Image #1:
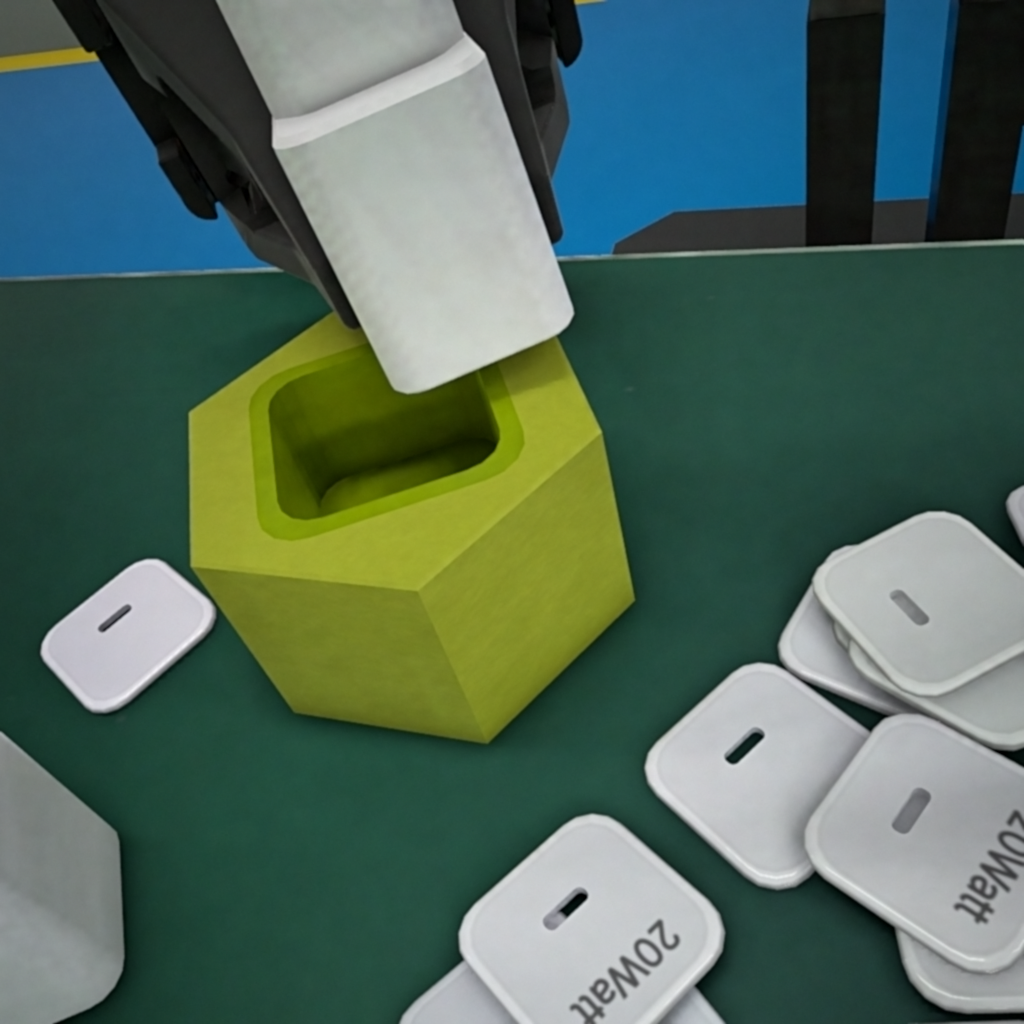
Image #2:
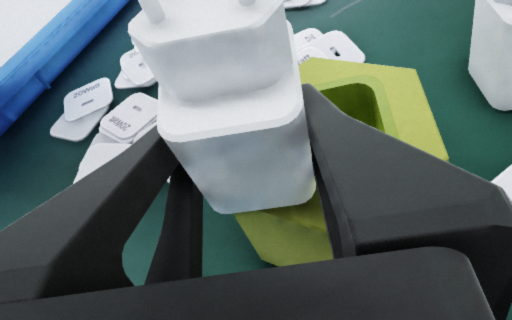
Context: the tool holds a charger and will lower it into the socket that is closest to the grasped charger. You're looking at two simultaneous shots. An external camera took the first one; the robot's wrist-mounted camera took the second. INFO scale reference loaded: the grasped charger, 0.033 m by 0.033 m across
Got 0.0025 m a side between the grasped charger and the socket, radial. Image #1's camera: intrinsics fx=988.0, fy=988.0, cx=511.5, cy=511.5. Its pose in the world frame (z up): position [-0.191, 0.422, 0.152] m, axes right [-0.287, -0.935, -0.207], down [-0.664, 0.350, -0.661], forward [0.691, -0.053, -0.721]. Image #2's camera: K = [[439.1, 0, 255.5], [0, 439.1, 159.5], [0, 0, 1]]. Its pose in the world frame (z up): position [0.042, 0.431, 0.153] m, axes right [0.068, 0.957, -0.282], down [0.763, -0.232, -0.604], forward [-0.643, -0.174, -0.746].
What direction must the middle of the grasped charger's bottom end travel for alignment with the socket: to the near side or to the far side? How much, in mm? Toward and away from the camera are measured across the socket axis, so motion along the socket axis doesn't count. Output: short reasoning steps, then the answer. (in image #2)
Image #2: bottom at (259, 161), socket at (322, 130)
Image #1: bottom at (473, 325), socket at (378, 419)
Let g be the gap along the axis, d the offset away from image #2's camera, and s the offset to the right in image #2
s ≈ -22.5 mm
In image #2 it looks -4.6 mm out along the axis: 0.68 g + 0.73 d + 0.08 s = -4.6
In image #1 it looks 9.0 mm out along the axis: 0.78 g - 0.62 d - 0.05 s = 9.0
Solving: g = 4.0 mm, d = -7.6 mm
So: 7.6 mm to the far side

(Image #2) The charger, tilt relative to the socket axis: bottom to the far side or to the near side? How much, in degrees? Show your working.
If it were straight, the charger would be seen about 41° from end-on
It's seen about 30° from end-on
Its back end leans 41 - 30 = 11° to the near side, so its bottom points to the far side
So: 11 degrees to the far side

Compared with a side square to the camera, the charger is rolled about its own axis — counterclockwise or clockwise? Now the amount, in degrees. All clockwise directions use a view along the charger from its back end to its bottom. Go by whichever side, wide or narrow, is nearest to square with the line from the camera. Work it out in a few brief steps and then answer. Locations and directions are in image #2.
Across its bottom, its midline runs from (208, 169) to (311, 154)
Square to the camera, that would run from (210, 180) to (308, 143)
So it's rolled about 14° clockwise
So: 14 degrees clockwise

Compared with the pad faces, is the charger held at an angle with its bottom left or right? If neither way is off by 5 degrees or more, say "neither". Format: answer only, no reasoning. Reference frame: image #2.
neither

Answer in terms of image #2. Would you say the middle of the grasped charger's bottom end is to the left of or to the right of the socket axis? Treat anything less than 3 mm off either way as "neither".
left
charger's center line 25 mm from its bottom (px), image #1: (418, 194)
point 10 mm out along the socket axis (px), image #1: (359, 374)
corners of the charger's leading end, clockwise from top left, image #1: (379, 324), (538, 256), (583, 326), (396, 405)
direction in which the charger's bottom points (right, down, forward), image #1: [0.33, 0.74, 0.59]
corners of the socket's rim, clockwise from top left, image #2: (265, 102), (370, 79), (394, 164), (268, 187)
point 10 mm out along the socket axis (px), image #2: (317, 109)
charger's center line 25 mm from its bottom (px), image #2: (242, 117)
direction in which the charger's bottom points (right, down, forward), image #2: [0.18, 0.47, 0.86]
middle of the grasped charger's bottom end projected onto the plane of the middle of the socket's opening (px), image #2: (263, 169)
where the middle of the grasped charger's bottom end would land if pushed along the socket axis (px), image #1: (478, 343)

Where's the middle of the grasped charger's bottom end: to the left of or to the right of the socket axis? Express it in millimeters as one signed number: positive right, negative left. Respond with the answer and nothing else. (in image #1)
21.0

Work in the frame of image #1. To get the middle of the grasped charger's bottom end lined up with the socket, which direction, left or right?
left
